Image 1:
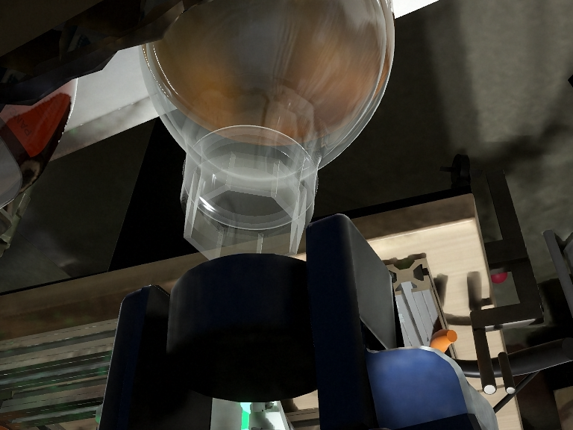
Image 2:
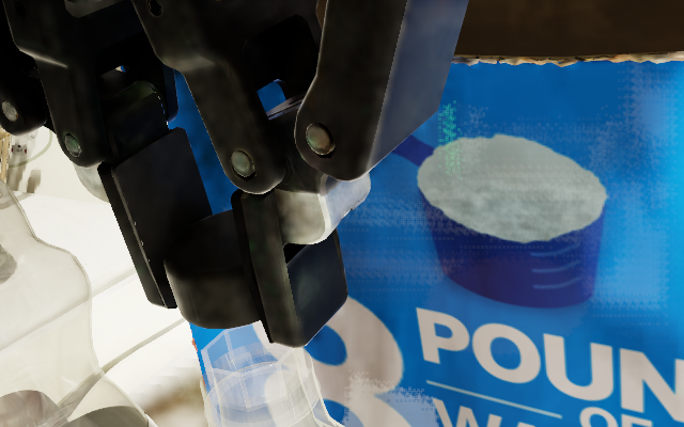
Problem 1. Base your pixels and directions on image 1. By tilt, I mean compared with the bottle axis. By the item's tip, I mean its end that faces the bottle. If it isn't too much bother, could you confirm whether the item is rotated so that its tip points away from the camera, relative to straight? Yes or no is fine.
No

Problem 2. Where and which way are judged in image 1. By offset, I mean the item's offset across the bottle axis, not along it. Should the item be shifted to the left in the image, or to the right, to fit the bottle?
It should be shifted to the left.

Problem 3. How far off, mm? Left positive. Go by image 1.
-3.8 mm

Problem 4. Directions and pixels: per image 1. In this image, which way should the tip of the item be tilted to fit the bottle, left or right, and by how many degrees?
Right, 4.6 degrees

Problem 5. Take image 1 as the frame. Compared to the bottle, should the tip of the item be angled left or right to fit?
Right.

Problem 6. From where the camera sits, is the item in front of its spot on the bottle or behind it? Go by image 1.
in front

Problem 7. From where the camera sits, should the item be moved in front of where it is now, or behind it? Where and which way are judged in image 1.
behind
